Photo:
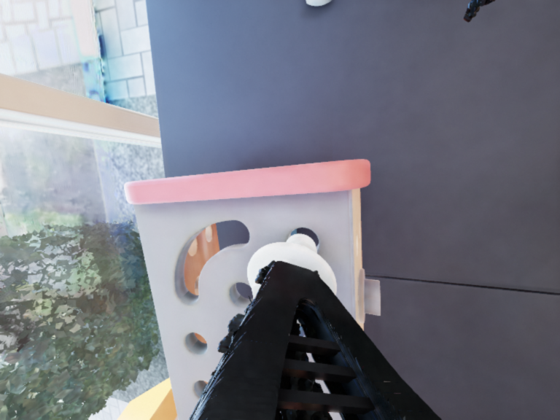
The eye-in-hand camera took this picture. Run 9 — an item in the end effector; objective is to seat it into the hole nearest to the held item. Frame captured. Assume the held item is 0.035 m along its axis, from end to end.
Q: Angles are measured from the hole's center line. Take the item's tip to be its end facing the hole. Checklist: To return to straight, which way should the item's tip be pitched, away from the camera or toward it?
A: The tip should be pitched 14.1° away from the camera.
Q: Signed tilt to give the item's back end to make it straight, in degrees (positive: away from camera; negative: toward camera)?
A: -14.1°
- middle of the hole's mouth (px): (302, 243)
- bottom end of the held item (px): (301, 244)
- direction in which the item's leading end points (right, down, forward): [0.28, -0.41, 0.87]
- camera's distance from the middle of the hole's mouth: 10.5 cm
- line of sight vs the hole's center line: 21.1 degrees
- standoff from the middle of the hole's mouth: 3.0 mm
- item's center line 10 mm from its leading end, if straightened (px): (298, 252)
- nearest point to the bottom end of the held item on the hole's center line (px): (302, 245)
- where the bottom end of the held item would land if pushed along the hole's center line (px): (302, 242)
